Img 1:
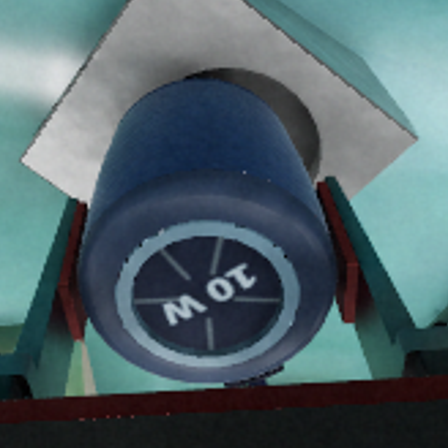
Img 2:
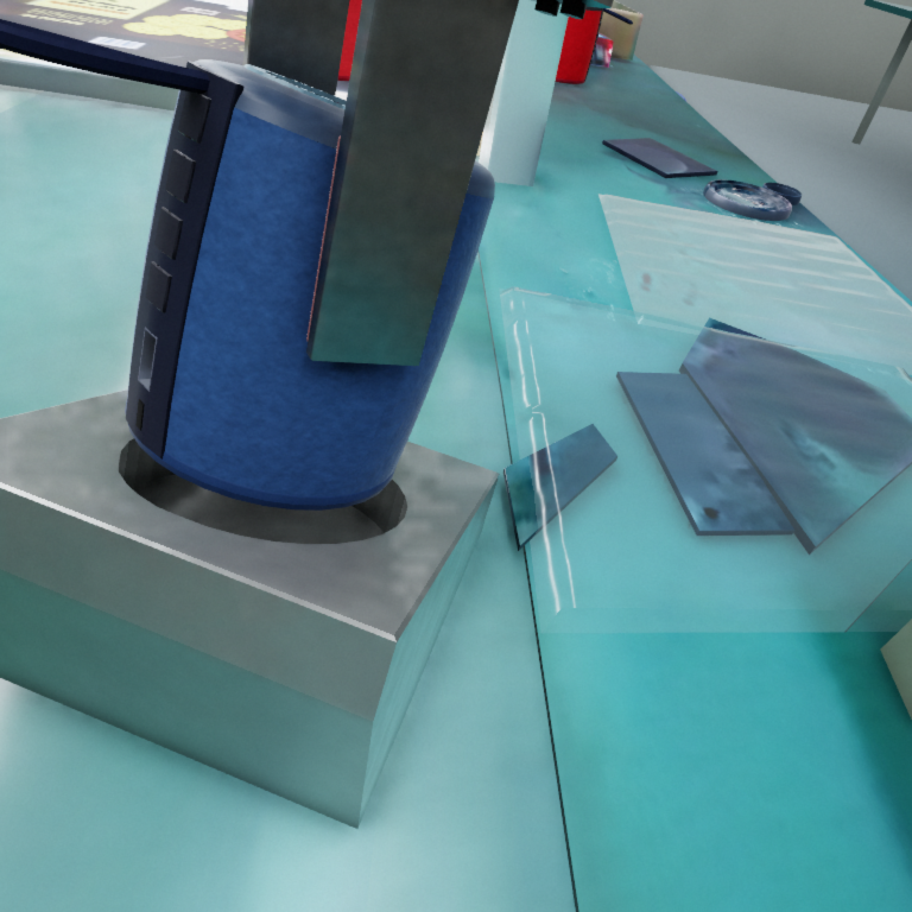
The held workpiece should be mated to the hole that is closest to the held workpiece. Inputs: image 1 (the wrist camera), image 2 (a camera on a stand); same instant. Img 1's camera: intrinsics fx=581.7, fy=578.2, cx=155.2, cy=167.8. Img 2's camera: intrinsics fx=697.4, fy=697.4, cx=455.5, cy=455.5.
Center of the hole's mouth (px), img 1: (227, 155)
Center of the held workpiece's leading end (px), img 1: (199, 162)
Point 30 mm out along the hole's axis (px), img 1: (221, 190)
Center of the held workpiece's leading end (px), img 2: (267, 437)
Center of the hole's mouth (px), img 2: (271, 475)
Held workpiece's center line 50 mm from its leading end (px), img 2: (313, 268)
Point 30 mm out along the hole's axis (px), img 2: (293, 371)
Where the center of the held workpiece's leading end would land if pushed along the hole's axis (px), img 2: (262, 458)
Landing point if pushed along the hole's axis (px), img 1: (201, 155)

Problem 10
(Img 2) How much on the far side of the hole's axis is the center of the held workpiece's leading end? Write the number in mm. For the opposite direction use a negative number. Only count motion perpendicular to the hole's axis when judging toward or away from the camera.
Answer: 10.8

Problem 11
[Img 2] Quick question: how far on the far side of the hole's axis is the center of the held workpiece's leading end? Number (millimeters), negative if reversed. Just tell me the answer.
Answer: 10.8

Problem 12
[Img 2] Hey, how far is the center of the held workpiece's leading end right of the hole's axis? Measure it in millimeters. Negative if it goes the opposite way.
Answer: -3.2

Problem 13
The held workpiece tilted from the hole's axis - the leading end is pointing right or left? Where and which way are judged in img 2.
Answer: Left

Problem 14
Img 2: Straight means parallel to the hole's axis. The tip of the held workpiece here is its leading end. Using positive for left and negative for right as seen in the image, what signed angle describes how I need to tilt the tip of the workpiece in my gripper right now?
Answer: -2.9°

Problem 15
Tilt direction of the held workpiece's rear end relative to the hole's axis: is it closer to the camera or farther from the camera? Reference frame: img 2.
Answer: Closer

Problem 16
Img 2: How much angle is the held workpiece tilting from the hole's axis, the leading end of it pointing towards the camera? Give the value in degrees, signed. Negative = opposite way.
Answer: -7.6

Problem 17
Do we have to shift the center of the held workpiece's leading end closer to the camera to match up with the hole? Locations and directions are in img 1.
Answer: Yes
